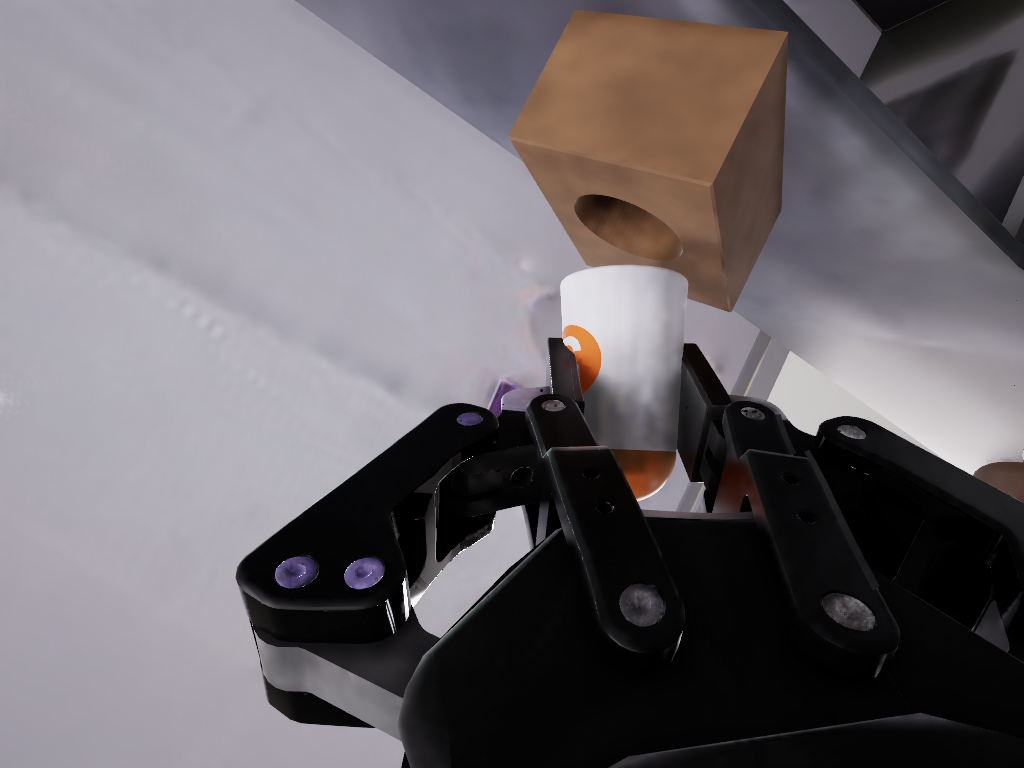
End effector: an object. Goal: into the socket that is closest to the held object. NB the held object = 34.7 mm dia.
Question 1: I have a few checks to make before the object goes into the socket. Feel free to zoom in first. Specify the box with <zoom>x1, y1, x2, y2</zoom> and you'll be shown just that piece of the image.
<zoom>330, 0, 850, 520</zoom>
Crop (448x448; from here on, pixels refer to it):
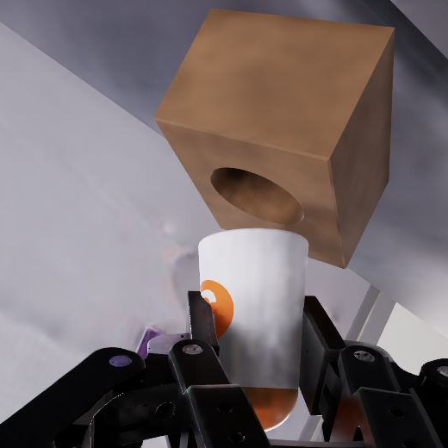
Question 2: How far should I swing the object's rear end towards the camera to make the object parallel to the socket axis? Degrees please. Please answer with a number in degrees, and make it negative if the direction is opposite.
-1
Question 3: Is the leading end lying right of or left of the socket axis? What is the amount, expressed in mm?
6 mm right
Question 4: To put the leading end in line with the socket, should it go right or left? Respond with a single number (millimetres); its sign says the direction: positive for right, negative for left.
-6
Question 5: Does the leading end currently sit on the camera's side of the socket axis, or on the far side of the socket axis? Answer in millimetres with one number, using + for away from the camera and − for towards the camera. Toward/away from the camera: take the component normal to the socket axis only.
-15
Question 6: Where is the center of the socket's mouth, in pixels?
(255, 197)
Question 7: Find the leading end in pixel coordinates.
(252, 244)
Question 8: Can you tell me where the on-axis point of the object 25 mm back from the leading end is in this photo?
(251, 320)
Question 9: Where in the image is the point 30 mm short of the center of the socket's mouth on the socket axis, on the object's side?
(218, 271)
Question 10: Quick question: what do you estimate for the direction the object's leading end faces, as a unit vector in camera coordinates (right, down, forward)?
[0.04, -0.99, 0.12]
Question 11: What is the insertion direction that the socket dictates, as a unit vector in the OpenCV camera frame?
[0.45, -0.89, 0.07]
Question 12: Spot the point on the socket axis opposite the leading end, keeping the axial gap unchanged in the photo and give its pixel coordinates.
(230, 247)
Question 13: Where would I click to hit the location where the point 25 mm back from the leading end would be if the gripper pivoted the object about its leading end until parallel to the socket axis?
(218, 312)
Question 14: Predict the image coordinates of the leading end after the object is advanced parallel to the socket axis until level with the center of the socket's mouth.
(280, 189)
